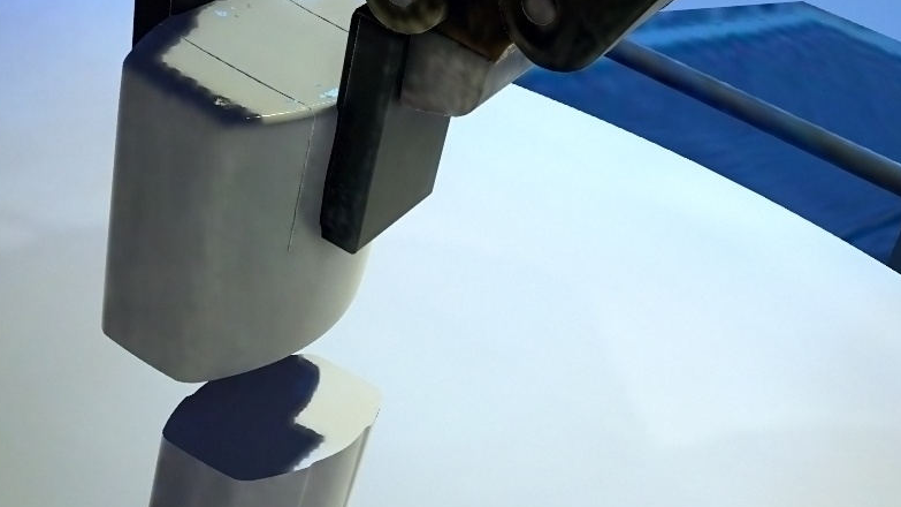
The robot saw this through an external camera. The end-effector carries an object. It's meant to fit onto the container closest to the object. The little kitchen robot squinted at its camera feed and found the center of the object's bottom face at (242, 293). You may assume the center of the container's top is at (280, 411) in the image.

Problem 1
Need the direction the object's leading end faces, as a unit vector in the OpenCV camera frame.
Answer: [-0.28, 0.77, 0.57]
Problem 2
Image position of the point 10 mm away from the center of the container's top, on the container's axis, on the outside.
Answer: (294, 358)
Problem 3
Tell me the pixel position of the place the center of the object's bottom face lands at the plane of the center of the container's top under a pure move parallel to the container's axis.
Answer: (223, 378)
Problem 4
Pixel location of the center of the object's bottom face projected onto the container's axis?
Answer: (302, 326)
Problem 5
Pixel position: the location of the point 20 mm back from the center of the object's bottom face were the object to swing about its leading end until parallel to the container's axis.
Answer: (268, 179)
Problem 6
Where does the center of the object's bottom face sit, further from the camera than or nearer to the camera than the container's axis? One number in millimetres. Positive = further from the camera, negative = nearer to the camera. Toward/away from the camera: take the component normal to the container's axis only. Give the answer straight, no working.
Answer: 6.0
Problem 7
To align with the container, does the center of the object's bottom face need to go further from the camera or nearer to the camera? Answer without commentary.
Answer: Nearer
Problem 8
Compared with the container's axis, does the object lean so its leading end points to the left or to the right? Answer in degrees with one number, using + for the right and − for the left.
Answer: 2
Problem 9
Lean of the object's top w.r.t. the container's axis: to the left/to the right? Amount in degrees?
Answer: Left, 2°
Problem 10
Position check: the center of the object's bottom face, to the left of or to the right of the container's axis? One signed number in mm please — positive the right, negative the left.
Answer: -10.1
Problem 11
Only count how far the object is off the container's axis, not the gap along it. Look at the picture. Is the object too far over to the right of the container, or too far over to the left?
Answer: left
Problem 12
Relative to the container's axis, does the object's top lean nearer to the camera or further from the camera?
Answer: Nearer
